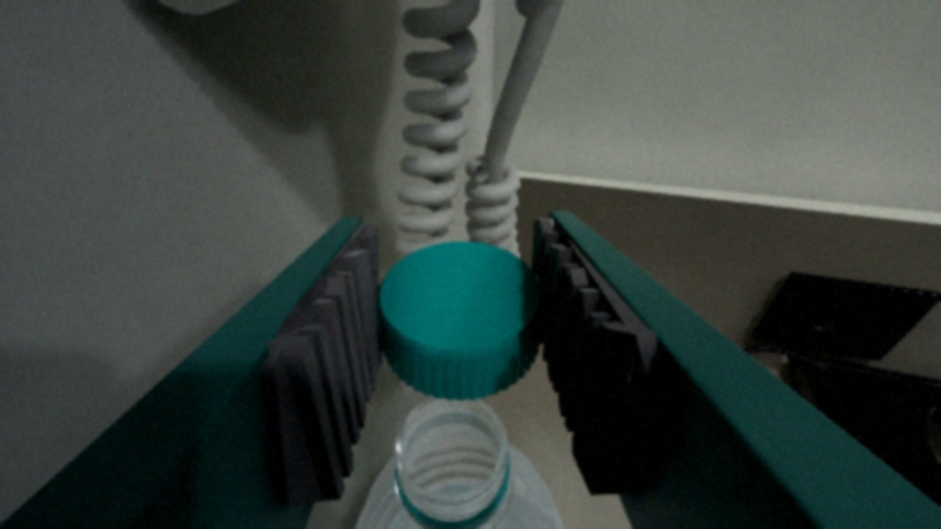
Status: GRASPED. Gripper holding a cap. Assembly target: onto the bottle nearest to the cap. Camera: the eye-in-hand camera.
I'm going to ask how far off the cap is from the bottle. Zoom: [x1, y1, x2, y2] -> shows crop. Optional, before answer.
[290, 169, 650, 529]
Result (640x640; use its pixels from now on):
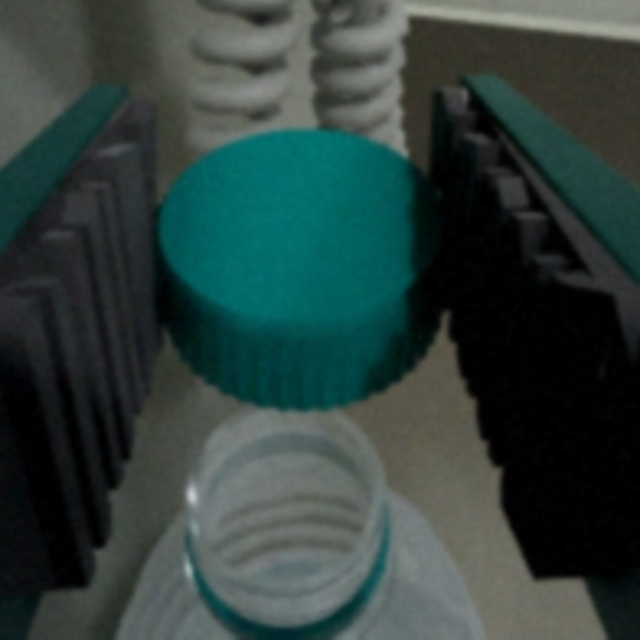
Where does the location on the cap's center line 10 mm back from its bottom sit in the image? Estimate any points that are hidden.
(302, 223)
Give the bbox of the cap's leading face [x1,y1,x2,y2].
[162, 196, 444, 413]
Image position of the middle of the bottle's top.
(285, 483)
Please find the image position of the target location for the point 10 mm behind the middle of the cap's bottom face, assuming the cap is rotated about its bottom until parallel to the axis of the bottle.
(301, 222)
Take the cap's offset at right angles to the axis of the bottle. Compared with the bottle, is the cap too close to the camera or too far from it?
Too far
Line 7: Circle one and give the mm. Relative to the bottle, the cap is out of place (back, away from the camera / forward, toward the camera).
Back, away from the camera, 5.1 mm
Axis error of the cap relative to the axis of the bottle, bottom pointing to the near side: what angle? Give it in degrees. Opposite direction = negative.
-1
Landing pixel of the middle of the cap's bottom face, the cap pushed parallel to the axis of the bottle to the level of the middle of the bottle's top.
(310, 446)
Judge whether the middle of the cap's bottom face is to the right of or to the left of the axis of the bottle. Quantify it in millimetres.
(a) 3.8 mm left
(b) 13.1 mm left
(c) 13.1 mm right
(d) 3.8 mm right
d
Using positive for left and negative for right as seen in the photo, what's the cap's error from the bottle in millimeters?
-3.8 mm
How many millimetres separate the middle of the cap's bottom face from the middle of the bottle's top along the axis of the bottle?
33.3 mm
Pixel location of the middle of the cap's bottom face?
(303, 287)
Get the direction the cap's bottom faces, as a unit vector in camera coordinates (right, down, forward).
[0.00, 0.78, 0.62]
